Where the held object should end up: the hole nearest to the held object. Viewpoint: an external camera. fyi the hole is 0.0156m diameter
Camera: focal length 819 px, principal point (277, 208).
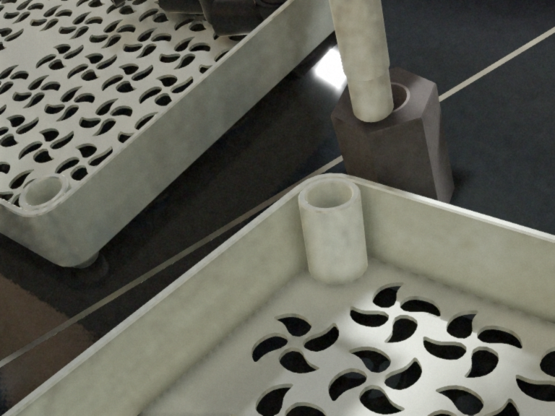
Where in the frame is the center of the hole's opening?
(382, 98)
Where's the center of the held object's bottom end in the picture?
(373, 110)
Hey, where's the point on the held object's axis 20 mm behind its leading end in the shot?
(364, 59)
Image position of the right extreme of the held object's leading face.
(393, 106)
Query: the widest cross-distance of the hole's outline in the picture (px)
49 px
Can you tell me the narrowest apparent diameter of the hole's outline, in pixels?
28 px
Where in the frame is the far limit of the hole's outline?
(379, 85)
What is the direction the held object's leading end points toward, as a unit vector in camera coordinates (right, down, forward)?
[0.21, 0.69, 0.69]
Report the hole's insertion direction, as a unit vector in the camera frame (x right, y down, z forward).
[0.27, 0.71, 0.66]
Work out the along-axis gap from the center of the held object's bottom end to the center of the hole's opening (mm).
1 mm
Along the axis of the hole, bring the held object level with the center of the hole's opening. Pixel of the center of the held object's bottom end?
(374, 112)
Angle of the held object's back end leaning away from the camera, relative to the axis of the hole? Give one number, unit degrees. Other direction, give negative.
-2
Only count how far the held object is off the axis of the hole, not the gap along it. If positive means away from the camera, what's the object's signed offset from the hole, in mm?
-6 mm
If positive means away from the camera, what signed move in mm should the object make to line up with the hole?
+6 mm
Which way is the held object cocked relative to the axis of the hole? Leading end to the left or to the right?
left
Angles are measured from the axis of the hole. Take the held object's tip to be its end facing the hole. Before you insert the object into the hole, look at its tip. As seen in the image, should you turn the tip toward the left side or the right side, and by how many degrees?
The right side, 3 degrees
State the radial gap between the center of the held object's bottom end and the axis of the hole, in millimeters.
7 mm
